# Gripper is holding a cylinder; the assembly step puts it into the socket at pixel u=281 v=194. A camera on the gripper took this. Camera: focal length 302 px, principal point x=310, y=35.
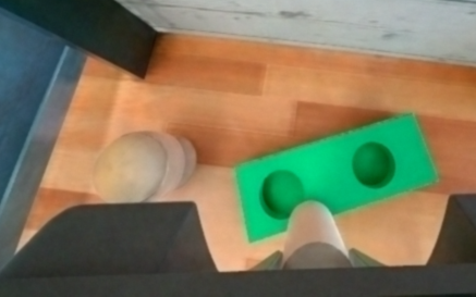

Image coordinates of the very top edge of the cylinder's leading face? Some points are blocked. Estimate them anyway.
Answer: x=311, y=200
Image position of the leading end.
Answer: x=311, y=226
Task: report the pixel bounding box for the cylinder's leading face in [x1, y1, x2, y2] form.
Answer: [288, 200, 333, 253]
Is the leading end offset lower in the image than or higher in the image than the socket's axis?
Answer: lower
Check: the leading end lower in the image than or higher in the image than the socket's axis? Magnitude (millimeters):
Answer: lower, 18.2 mm
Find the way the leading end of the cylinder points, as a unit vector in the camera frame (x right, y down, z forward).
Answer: [-0.03, 0.34, 0.94]
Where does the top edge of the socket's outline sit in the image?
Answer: x=282, y=169
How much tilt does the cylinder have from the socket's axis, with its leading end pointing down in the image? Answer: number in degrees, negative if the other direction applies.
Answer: +1
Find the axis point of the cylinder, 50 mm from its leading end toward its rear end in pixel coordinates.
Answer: x=314, y=252
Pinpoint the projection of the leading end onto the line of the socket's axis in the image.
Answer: x=281, y=194
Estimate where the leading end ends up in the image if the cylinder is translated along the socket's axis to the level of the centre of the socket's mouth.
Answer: x=311, y=224
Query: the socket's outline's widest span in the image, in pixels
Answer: 50 px
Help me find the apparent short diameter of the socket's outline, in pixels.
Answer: 45 px
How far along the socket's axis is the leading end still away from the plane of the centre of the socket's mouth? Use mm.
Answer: Hard to tell from nearly end-on: roughly 0 to 23 mm. A look from the side would settle it.
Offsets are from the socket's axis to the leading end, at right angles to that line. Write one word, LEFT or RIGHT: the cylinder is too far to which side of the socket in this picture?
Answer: RIGHT
